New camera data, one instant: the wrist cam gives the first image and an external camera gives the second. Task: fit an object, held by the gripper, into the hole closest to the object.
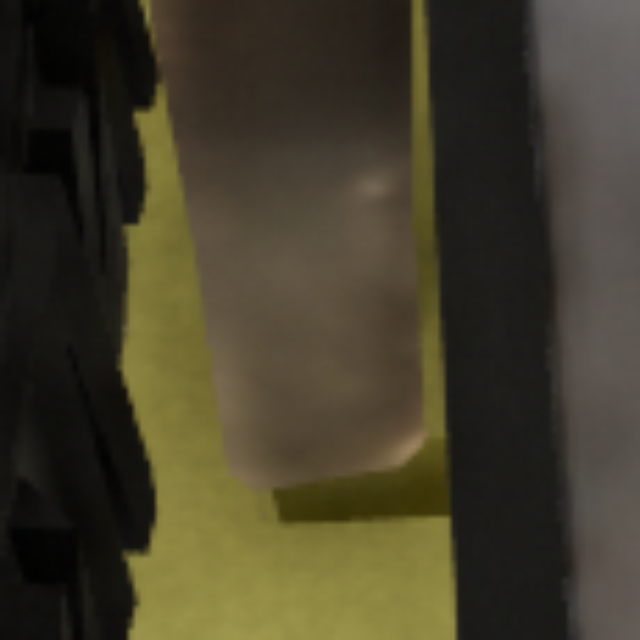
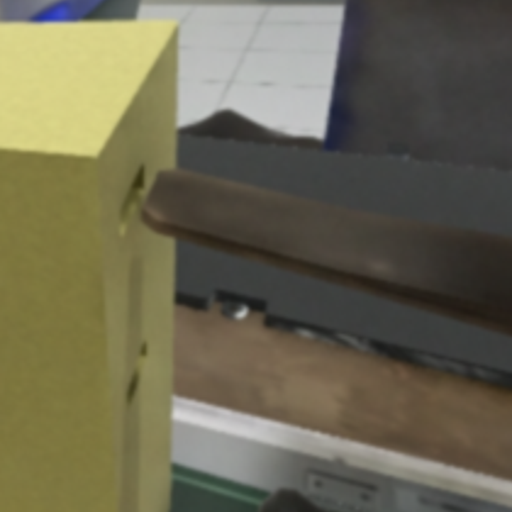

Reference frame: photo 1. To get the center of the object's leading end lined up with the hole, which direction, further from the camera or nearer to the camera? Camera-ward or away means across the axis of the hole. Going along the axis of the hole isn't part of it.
nearer
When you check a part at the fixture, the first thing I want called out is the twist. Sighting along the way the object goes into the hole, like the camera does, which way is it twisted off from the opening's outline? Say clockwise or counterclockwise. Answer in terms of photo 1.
counterclockwise
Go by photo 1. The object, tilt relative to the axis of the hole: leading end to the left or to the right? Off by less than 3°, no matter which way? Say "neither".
left
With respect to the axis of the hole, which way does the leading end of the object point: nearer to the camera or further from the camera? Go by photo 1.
nearer
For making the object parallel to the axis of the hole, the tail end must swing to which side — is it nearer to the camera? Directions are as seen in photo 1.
yes
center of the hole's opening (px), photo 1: (371, 479)
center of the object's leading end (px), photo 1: (325, 460)
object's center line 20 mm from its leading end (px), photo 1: (305, 246)
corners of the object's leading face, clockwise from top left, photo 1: (232, 455), (411, 425), (418, 465), (238, 495)
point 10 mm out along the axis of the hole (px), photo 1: (355, 403)
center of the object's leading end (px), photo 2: (149, 194)
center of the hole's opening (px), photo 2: (132, 199)
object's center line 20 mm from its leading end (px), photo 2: (329, 237)
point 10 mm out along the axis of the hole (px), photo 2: (220, 209)
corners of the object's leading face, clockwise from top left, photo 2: (160, 166), (158, 179), (137, 225), (138, 212)
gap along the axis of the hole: 1.5 mm
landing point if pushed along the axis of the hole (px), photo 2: (137, 193)
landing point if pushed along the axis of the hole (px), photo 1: (328, 471)
